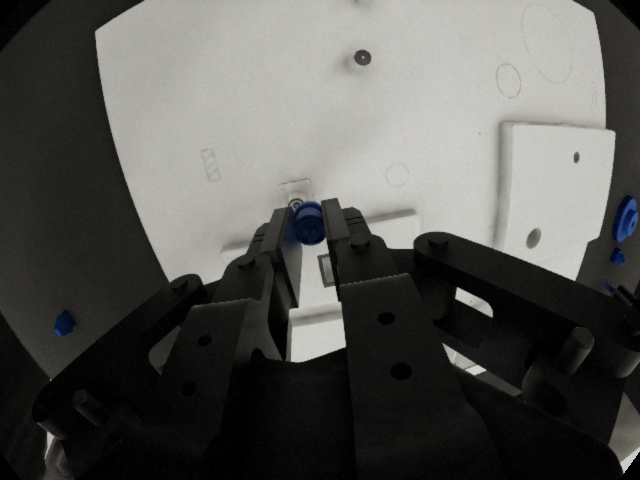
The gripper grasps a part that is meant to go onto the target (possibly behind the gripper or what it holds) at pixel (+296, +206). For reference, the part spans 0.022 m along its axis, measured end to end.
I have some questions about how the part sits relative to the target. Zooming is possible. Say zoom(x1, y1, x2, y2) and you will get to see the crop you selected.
zoom(250, 160, 350, 260)
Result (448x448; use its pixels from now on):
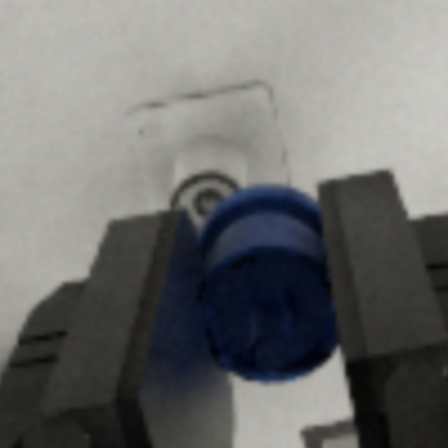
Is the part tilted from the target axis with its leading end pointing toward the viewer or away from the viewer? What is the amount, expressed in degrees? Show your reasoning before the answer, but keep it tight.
Leading end at (269, 251)
20 mm back along its center line: (268, 343)
If it were straight, that would be at (276, 340)
The difference has a component of 3.2 px away from the viewer
At about 10.87 px/mm, that's 3.2 / 10.87 = 0.3 mm
Its back end leans asin(0.3 / 20) = 1° that way, so its leading end points toward the viewer
=> Toward, 1°
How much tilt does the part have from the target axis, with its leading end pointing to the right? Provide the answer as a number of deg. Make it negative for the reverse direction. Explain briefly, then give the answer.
Leading end at (269, 251)
20 mm back along its center line: (268, 343)
If it were straight, that would be at (276, 340)
The difference has a component of 7.2 px to the left
At about 12.06 px/mm, that's 7.2 / 12.06 = 0.6 mm
Its back end leans asin(0.6 / 20) = 2° that way, so its leading end points to the right
=> 2
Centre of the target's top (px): (208, 210)
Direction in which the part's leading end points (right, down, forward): [-0.03, -0.46, 0.89]
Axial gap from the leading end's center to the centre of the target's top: 12.2 mm
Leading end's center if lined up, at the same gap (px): (206, 251)
